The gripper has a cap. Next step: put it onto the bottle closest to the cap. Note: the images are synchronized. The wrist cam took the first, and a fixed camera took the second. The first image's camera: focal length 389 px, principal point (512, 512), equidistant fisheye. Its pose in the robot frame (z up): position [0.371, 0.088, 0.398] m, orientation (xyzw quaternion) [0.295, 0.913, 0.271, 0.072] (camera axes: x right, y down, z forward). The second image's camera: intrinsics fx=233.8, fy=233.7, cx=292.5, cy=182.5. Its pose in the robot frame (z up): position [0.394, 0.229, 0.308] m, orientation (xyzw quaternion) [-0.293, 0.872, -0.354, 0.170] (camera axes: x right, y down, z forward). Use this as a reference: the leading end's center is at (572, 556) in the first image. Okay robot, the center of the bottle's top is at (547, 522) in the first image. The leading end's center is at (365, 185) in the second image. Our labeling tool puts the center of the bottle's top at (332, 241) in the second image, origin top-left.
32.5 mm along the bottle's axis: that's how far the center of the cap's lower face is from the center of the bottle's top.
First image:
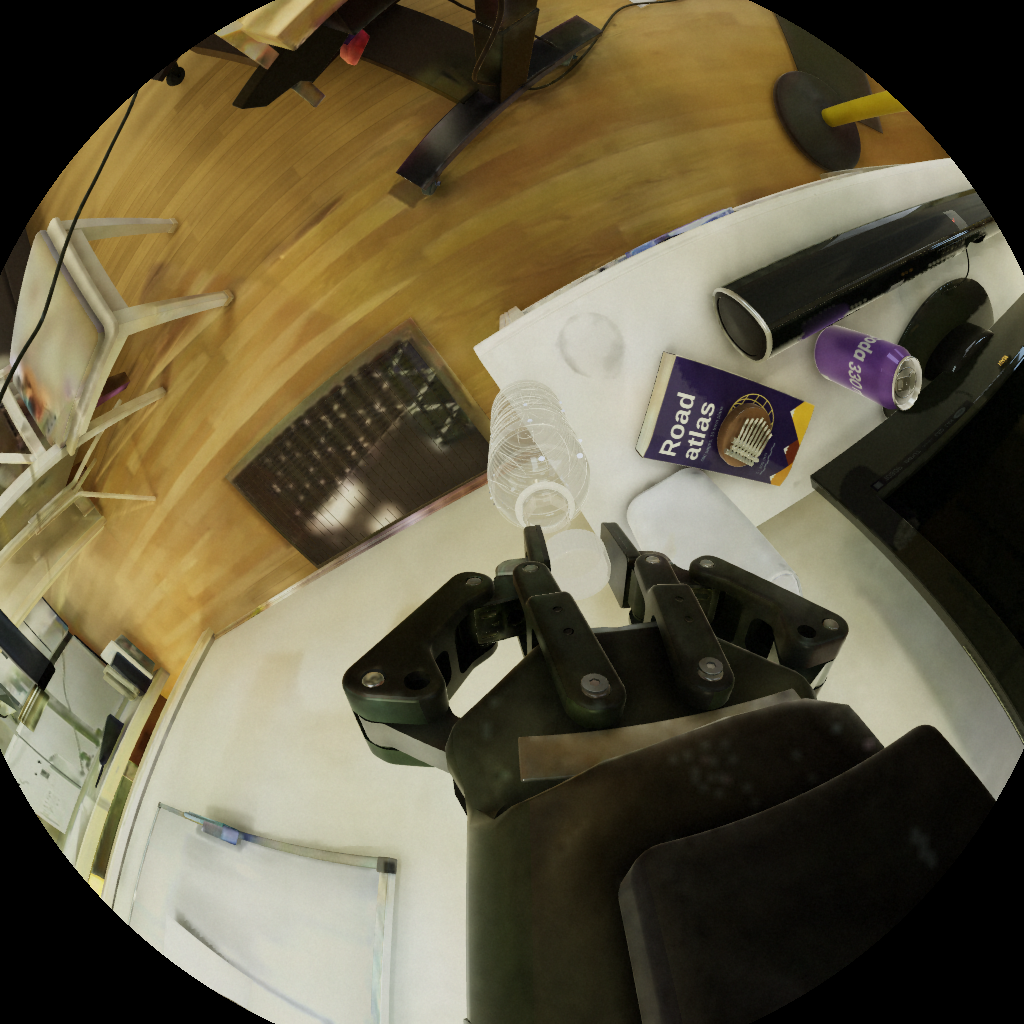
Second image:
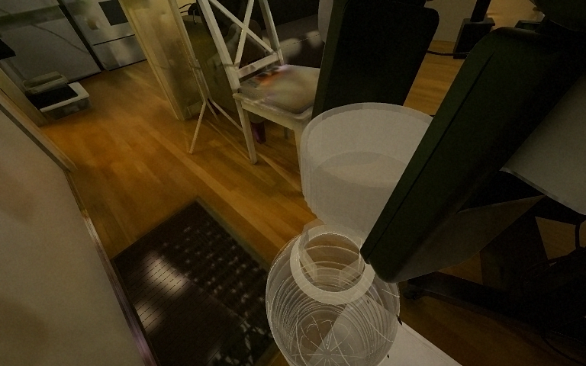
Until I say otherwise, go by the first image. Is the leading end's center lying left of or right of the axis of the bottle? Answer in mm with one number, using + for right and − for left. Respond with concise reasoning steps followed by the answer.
Leading end at (572, 556), bottle at (547, 522)
Gap along the axis ≈ 32.5 mm
Pushed straight on, it lands at (562, 515)
Its miss has a component of 16.1 px right
Scale that way ≈ 1.99 px/mm
Offset = 16.1 / 1.99 = 8.1 mm
Final answer: 8.1

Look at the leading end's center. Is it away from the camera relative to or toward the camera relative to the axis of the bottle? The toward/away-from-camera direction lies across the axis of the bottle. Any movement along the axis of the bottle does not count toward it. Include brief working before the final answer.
The first image: leading end at (572, 556), bottle at (547, 522)
The second image: leading end at (365, 185), bottle at (332, 241)
Let g be the gap along the axis, d the offset away from the first image's camera, and s the offset to the right in the first image
s ≈ 8.1 mm
In the first image it looks 16.4 mm out along the axis: 0.57 g + 0.82 d - 0.03 s = 16.4
In the second image it looks 13.1 mm out along the axis: 0.53 g - 0.53 d - 0.66 s = 13.1
Solving: g = 32.5 mm, d = -2.3 mm
Final answer: toward
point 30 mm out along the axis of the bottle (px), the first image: (554, 560)
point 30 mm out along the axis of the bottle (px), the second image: (335, 177)
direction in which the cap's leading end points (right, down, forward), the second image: [0.08, 0.72, 0.69]
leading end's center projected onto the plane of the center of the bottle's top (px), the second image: (353, 256)

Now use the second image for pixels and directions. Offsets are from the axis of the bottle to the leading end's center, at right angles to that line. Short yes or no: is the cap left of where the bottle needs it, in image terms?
No
